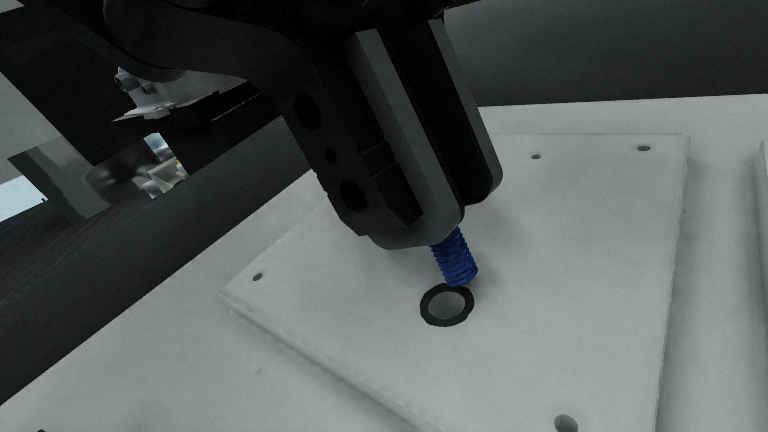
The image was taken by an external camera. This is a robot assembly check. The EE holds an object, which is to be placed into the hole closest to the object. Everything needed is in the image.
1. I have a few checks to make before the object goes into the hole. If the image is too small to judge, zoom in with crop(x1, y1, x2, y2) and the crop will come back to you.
crop(430, 230, 560, 360)
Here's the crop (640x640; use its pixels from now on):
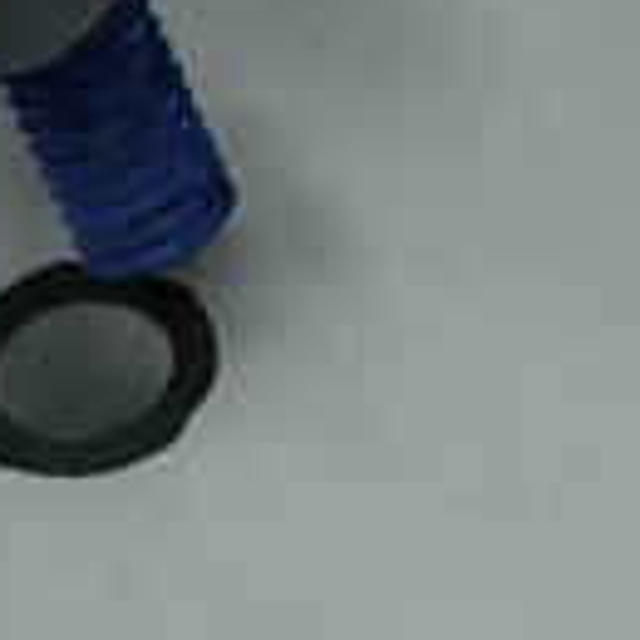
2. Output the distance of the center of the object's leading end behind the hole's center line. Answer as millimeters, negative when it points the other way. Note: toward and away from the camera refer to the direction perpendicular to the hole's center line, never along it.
3.7
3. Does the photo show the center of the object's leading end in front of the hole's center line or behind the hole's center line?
behind
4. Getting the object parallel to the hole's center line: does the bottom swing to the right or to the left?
left
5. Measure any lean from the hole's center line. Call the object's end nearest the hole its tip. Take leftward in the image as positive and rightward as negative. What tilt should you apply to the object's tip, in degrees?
11°
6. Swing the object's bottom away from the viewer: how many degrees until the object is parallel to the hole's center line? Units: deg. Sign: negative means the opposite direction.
21
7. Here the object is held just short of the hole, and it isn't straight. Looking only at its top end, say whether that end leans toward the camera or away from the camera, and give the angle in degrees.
Away from the camera, 21°
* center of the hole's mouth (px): (78, 361)
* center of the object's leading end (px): (160, 231)
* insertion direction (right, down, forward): [0.28, 0.78, 0.55]
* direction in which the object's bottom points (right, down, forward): [0.45, 0.87, 0.19]
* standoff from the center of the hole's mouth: 3.5 mm
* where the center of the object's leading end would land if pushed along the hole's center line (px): (172, 280)
